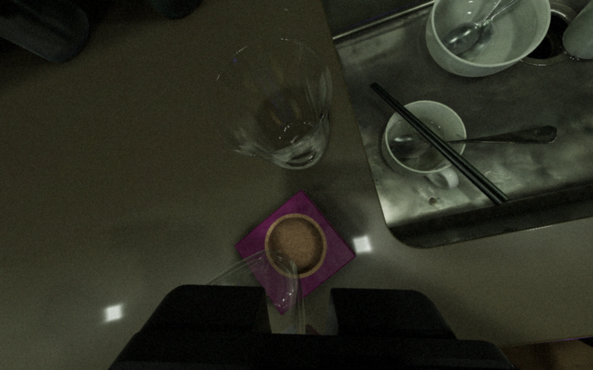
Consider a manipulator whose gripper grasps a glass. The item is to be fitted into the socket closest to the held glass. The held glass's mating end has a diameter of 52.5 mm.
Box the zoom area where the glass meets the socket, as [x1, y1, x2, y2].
[200, 190, 360, 350]
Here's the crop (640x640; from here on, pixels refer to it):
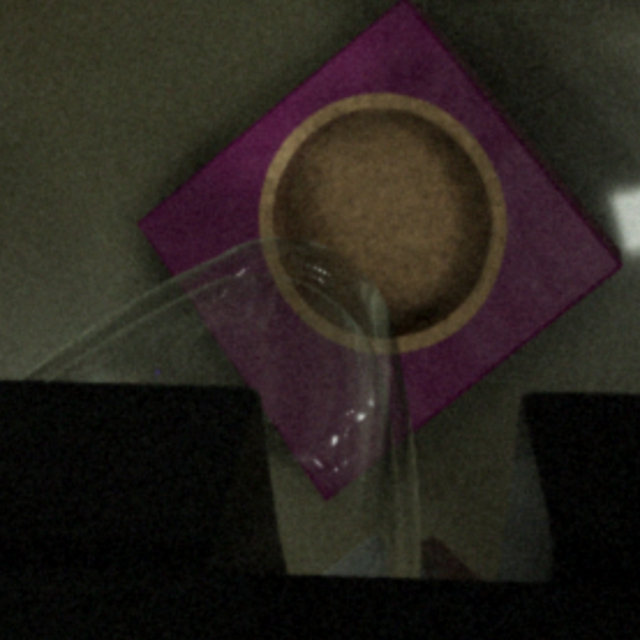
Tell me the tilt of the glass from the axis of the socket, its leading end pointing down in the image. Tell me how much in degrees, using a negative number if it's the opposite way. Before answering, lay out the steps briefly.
Leading end at (291, 332)
20 mm back along its center line: (264, 389)
If it were straight, that would be at (258, 357)
The difference has a component of 32.6 px down in the image
At about 5.41 px/mm, that's 32.6 / 5.41 = 6.0 mm
Its tail end leans asin(6.0 / 20) = 17° that way, so its leading end points up in the image
Final answer: -17
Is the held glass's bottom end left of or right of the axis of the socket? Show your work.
Leading end at (291, 332), socket at (379, 221)
Gap along the axis ≈ 32.9 mm
Pushed straight in, it lands at (332, 300)
Its miss has a component of 46.6 px left
Scale that way ≈ 3.92 px/mm
Offset = 46.6 / 3.92 = 11.9 mm
Final answer: Left
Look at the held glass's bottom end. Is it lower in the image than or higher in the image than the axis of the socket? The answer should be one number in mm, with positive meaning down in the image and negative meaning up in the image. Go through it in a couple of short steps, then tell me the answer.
Leading end at (291, 332), socket at (379, 221)
Gap along the axis ≈ 32.9 mm
Pushed straight in, it lands at (332, 300)
Its miss has a component of 81.5 px down in the image
Scale that way ≈ 4.17 px/mm
Offset = 81.5 / 4.17 = 19.5 mm
Final answer: 19.5
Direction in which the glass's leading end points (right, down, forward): [0.16, -0.18, 0.97]
